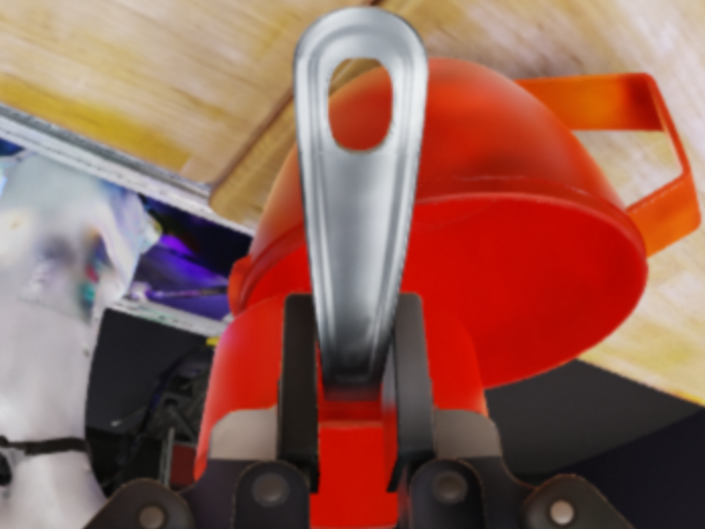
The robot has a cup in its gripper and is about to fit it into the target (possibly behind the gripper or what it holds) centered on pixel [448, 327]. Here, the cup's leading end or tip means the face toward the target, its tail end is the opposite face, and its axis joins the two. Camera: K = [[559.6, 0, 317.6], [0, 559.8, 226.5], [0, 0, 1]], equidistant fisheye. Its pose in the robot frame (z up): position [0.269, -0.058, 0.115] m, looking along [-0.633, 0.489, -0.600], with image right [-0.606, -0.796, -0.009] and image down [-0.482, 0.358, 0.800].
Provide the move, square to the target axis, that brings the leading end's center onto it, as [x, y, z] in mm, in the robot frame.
[-13.1, -33.2, 0.0]
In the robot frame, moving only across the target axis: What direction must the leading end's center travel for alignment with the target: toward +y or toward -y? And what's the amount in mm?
-y, 33.2 mm
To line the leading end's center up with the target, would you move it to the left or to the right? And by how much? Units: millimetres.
right, 35.3 mm
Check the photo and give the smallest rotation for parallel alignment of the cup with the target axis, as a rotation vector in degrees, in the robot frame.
[-6, -9, 0]
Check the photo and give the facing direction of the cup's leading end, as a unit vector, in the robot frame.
[-0.15, 0.10, -0.98]
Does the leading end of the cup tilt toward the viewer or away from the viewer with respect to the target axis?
away
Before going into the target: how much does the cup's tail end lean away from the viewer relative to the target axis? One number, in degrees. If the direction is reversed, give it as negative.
-10
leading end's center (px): [344, 365]
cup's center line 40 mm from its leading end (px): [345, 476]
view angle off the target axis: 64°
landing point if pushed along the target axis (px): [344, 341]
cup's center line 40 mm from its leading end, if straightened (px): [345, 483]
